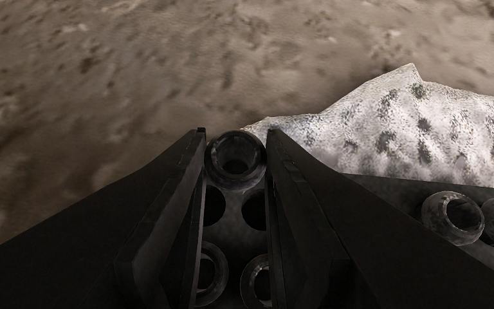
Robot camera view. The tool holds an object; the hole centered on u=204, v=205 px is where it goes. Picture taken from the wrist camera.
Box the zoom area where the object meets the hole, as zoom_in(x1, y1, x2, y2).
zoom_in(160, 130, 310, 280)
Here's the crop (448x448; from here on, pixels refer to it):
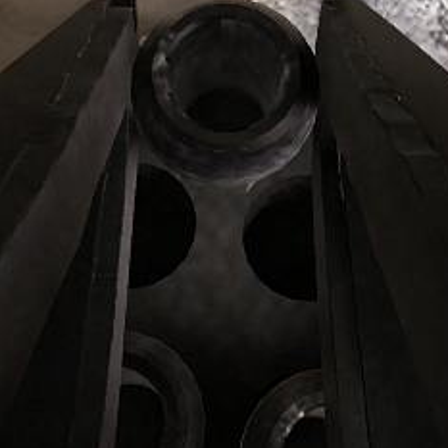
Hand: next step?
Swing the object's upper end 6.3° away from the camera, pivoting on its leading end. Move the object 14.1 mm left and 8.3 mm toward the camera. Then push it straight in.
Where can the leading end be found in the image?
(223, 136)
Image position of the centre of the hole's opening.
(132, 223)
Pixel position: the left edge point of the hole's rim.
(67, 232)
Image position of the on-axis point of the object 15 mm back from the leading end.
(224, 106)
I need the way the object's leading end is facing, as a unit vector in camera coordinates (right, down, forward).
[-0.05, 0.32, 0.95]
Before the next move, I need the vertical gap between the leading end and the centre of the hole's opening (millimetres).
9.7
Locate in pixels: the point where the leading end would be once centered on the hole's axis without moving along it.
(126, 205)
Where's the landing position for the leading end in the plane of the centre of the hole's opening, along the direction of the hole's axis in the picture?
(222, 158)
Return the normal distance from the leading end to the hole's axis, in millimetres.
16.4
